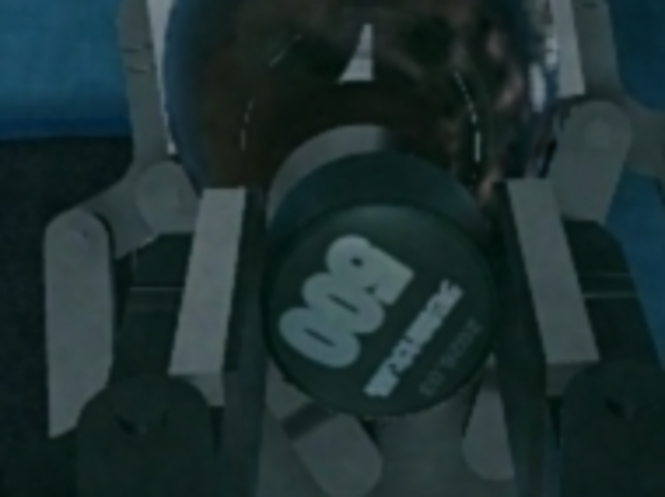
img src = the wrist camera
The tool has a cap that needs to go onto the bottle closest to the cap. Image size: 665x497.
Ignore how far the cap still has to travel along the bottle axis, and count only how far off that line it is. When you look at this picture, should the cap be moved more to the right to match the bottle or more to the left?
left
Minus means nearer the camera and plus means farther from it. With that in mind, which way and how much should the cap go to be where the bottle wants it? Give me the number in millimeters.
-3.7 mm
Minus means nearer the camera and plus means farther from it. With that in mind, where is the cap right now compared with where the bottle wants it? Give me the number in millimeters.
+3.7 mm
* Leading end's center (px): [377, 256]
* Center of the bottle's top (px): [362, 214]
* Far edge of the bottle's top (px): [365, 300]
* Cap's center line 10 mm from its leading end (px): [379, 293]
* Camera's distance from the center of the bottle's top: 18.3 cm
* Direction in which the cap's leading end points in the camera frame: [0.00, -0.33, 0.95]
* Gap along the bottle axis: 4.3 mm
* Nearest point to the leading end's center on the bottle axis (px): [362, 228]
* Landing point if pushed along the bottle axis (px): [377, 241]
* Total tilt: 0 degrees
